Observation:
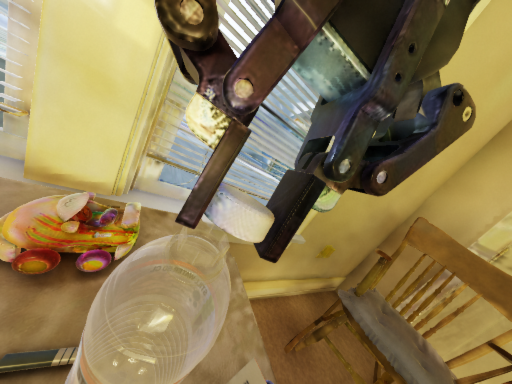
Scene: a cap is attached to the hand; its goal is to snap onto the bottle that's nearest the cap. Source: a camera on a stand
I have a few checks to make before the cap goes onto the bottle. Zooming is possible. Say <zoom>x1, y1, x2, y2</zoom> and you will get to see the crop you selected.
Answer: <zoom>150, 180, 290, 320</zoom>
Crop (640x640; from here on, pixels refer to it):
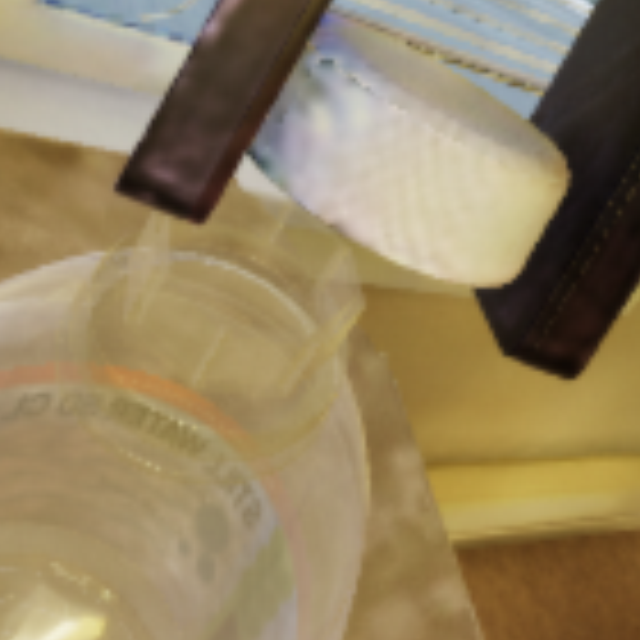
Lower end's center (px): (380, 185)
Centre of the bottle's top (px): (264, 256)
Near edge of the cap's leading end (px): (355, 244)
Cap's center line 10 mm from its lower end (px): (436, 92)
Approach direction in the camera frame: [-0.52, 0.81, 0.27]
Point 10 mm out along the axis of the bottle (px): (307, 183)
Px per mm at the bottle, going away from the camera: 6.2
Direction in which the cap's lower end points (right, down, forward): [-0.51, 0.86, 0.08]
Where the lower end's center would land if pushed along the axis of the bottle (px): (296, 319)
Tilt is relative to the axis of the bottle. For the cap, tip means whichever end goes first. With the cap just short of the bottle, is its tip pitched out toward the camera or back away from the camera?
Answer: Out toward the camera
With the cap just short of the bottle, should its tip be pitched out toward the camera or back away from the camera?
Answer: Back away from the camera
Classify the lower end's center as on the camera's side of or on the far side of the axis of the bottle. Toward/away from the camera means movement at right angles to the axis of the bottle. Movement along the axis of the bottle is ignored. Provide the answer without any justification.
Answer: Camera's side
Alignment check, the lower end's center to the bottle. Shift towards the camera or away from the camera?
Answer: Away
